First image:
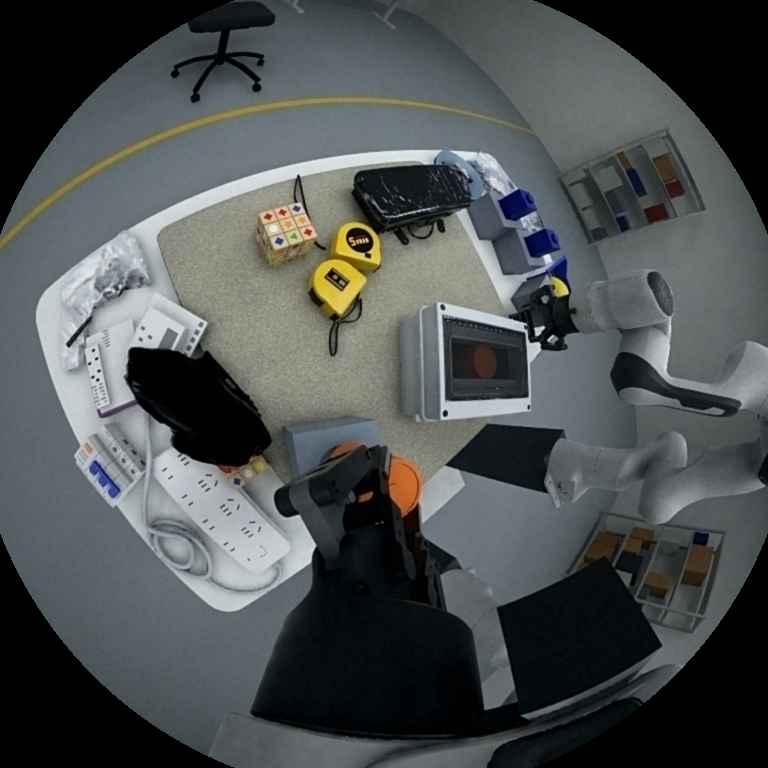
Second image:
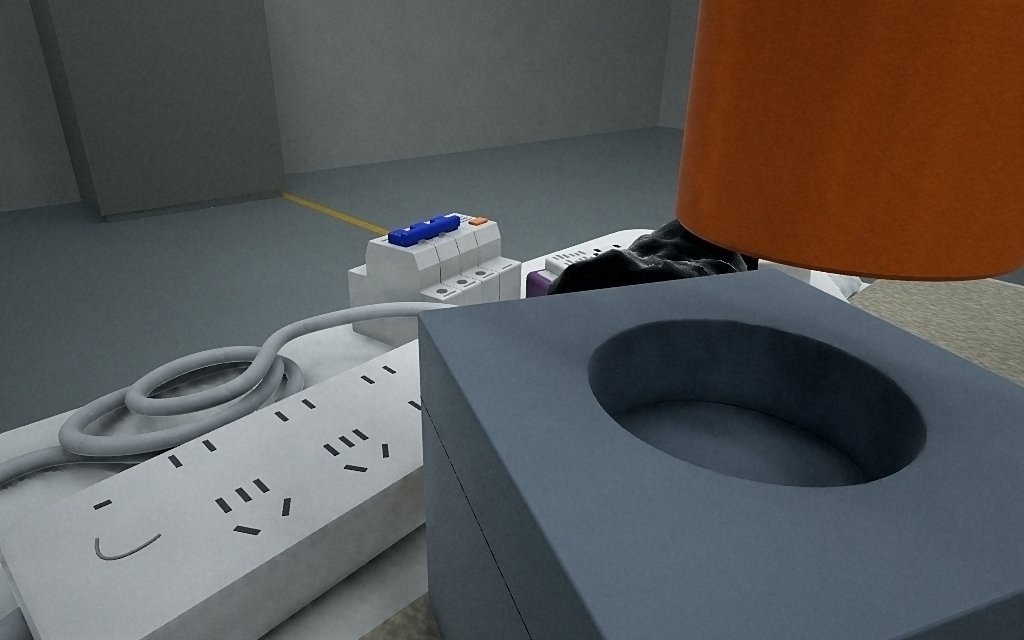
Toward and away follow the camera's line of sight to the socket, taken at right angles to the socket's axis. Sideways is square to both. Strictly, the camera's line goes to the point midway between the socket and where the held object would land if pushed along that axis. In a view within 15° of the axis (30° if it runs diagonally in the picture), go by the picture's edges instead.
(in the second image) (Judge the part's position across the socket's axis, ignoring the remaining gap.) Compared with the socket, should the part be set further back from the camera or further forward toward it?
Further forward
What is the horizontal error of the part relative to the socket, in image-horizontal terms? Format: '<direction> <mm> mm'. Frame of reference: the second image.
right 8 mm
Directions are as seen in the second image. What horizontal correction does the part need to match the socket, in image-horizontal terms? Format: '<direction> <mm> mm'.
left 8 mm
